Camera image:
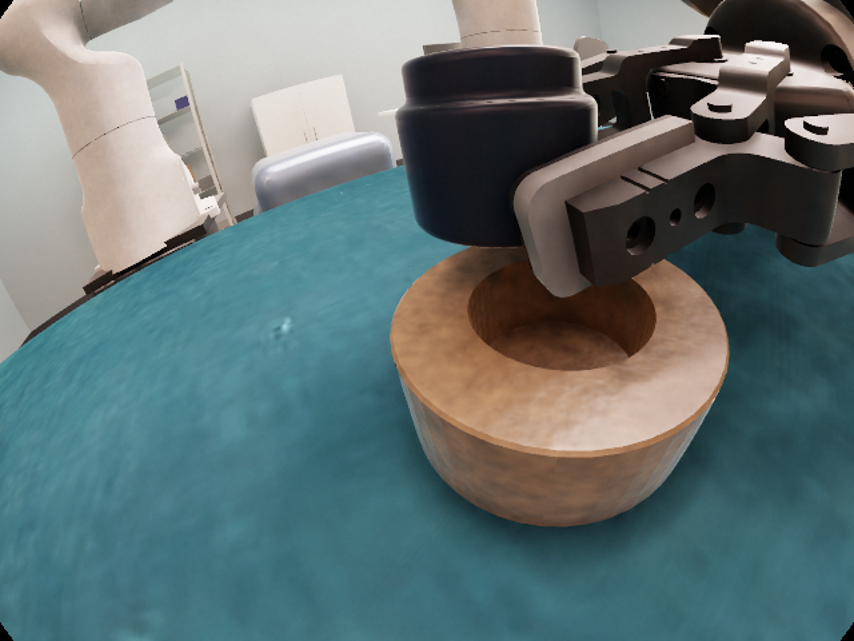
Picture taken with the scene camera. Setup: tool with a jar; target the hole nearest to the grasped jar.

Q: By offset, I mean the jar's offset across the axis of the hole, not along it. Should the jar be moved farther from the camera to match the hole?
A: No
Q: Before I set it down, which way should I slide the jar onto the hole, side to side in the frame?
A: Right
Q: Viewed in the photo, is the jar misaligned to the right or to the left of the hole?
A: Left
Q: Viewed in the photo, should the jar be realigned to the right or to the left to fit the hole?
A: Right
